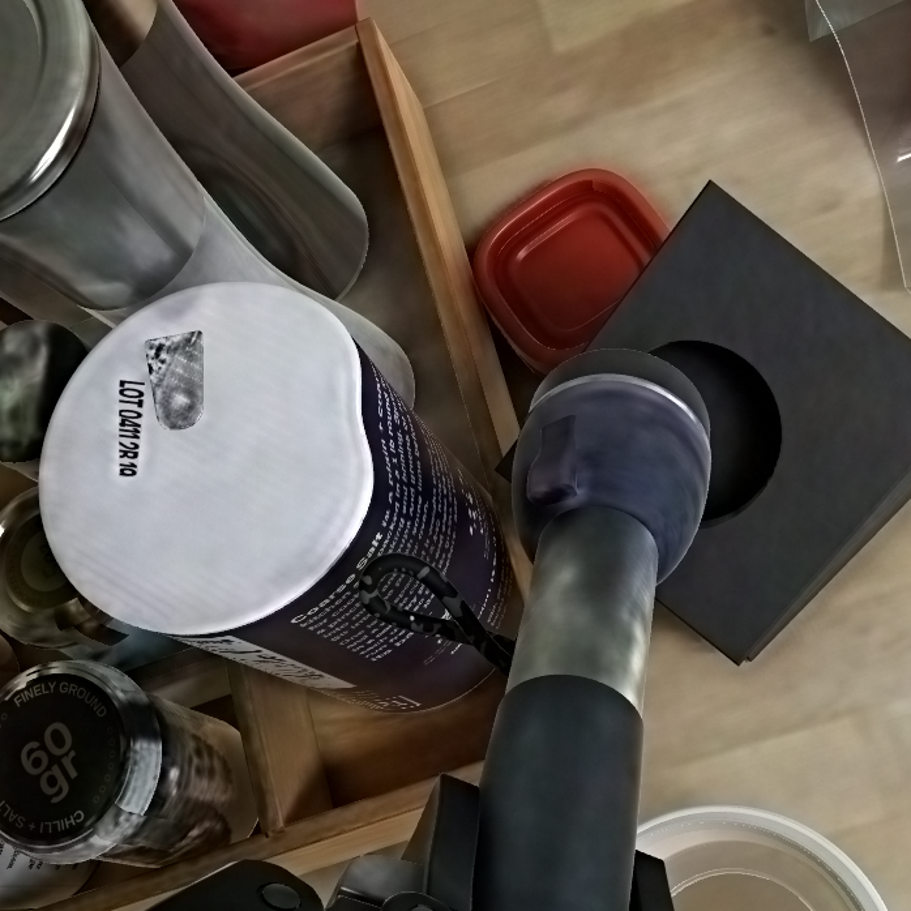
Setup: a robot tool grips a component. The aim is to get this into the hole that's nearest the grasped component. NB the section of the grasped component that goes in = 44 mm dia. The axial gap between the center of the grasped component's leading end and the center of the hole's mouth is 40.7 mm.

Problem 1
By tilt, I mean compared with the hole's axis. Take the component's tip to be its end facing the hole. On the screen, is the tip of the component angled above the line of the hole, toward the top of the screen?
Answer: Yes
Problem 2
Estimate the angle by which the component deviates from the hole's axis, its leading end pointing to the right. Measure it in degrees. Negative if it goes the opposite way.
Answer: -2
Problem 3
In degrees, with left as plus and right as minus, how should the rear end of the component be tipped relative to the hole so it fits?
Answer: +2°
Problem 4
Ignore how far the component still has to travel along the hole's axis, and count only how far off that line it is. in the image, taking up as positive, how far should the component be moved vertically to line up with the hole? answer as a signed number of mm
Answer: -5.3 mm
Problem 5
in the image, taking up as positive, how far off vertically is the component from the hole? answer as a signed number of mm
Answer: +5.3 mm
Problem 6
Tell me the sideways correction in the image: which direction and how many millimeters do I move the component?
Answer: Right, 11.9 mm
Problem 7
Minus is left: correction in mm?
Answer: 11.9 mm
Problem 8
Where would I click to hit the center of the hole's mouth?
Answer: (686, 436)
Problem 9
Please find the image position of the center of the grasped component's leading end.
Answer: (618, 428)
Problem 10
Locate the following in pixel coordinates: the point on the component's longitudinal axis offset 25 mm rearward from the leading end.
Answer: (607, 492)
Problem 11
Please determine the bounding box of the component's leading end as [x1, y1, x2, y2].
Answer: [529, 346, 710, 502]
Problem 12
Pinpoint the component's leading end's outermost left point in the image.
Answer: (528, 428)
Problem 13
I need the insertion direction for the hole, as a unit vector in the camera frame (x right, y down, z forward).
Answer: [0.20, -0.22, 0.95]
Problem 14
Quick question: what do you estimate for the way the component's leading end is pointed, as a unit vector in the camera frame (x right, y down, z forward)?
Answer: [0.14, -0.67, 0.73]
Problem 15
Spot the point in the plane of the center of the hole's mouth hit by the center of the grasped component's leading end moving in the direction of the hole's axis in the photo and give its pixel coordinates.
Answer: (641, 416)
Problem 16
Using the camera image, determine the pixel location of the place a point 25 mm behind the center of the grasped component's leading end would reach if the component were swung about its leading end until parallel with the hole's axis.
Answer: (601, 437)
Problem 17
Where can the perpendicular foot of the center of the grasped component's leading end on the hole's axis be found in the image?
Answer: (669, 451)
